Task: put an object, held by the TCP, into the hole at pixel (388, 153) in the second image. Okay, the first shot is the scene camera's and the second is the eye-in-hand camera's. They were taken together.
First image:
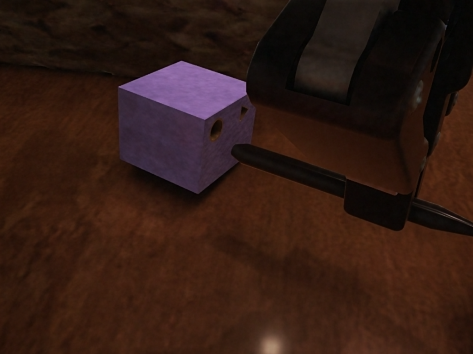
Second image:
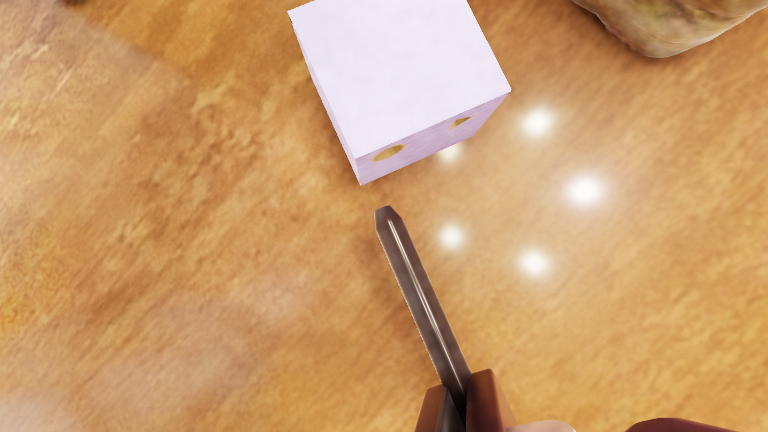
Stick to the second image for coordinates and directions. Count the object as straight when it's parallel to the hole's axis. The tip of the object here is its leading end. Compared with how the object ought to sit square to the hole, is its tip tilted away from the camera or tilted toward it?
Away from the camera

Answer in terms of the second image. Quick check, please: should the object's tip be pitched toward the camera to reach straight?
Yes

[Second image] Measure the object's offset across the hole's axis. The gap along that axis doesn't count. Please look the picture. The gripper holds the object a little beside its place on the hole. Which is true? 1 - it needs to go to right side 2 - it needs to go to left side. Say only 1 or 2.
1
